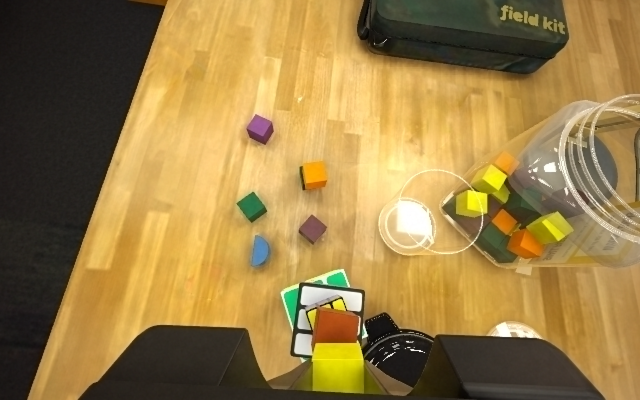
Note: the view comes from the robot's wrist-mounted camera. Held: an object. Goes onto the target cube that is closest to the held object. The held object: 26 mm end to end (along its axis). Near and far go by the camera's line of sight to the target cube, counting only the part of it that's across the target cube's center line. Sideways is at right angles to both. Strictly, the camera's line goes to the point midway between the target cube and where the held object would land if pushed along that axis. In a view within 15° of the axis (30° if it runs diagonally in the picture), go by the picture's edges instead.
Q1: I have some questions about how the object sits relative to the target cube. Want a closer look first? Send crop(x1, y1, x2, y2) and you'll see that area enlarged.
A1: crop(250, 240, 410, 400)
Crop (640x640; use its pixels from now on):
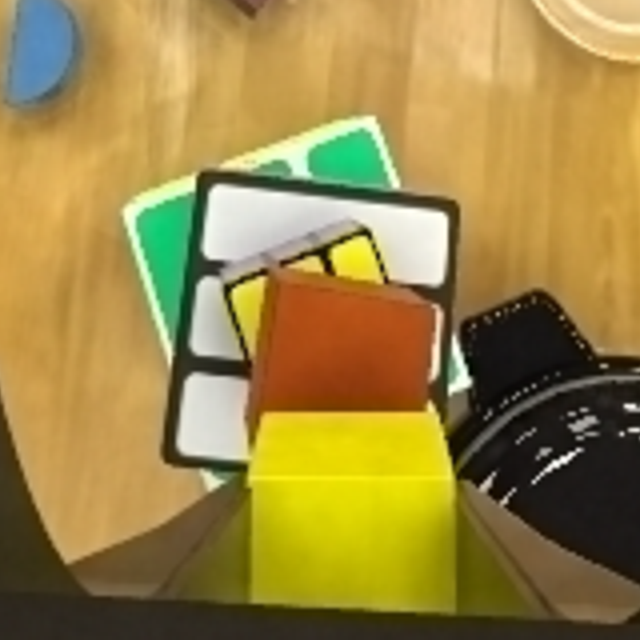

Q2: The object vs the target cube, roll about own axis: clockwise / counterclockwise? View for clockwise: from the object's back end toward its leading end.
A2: counterclockwise

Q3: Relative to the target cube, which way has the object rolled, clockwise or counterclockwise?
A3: counterclockwise
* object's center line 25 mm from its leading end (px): (353, 593)
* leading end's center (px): (352, 508)
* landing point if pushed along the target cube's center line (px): (345, 491)

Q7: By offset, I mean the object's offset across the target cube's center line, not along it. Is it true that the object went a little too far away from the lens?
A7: Yes

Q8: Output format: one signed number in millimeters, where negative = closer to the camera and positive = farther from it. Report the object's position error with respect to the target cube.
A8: 13
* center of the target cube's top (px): (347, 383)

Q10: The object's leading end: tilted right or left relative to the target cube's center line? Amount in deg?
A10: right, 9 deg

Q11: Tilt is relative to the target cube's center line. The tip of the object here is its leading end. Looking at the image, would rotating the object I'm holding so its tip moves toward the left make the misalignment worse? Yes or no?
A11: No
